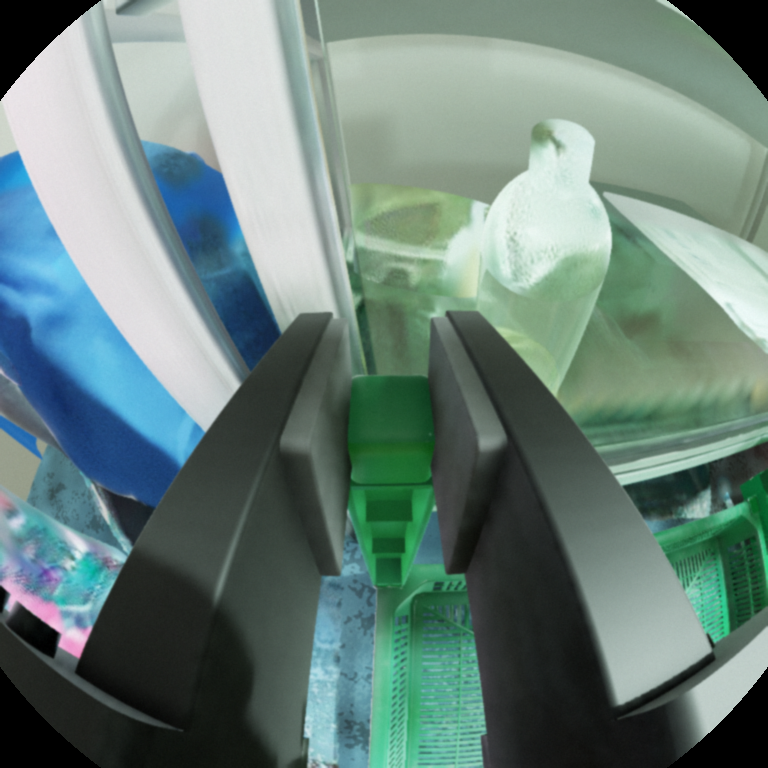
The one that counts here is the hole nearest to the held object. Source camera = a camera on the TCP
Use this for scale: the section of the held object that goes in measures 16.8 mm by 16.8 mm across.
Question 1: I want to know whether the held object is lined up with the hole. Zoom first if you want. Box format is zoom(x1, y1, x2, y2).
zoom(330, 520, 430, 620)
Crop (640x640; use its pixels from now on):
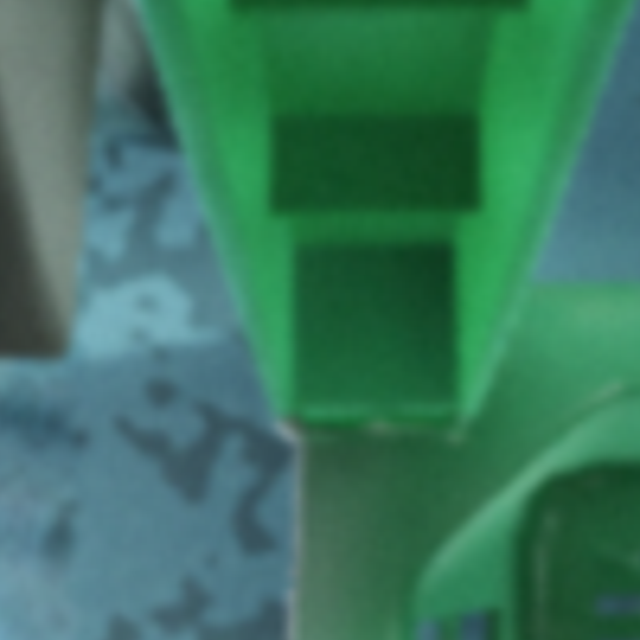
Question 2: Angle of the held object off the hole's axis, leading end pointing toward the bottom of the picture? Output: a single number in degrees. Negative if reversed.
4.0
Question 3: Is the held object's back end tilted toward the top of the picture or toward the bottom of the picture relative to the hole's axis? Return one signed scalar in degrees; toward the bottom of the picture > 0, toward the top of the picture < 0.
-4.0
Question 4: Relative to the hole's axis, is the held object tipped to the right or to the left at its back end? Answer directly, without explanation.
right
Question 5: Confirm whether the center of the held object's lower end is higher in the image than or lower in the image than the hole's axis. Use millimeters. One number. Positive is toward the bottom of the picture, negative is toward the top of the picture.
-0.1
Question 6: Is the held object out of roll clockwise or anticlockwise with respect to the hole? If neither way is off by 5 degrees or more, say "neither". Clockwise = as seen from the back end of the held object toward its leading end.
neither
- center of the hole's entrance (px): [376, 350]
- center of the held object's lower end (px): [374, 348]
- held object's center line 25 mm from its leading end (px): [374, 311]
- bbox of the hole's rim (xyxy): [292, 271, 458, 428]
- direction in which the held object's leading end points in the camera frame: [0.01, 0.67, 0.74]
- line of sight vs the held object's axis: 8.9 degrees
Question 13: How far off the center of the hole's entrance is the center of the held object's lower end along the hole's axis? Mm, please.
Unclear when looking along the axis: about 0 to 24 mm. A side view would help.
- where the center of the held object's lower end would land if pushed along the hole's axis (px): [375, 349]
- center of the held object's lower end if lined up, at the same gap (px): [375, 349]
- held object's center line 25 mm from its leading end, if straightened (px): [354, 328]
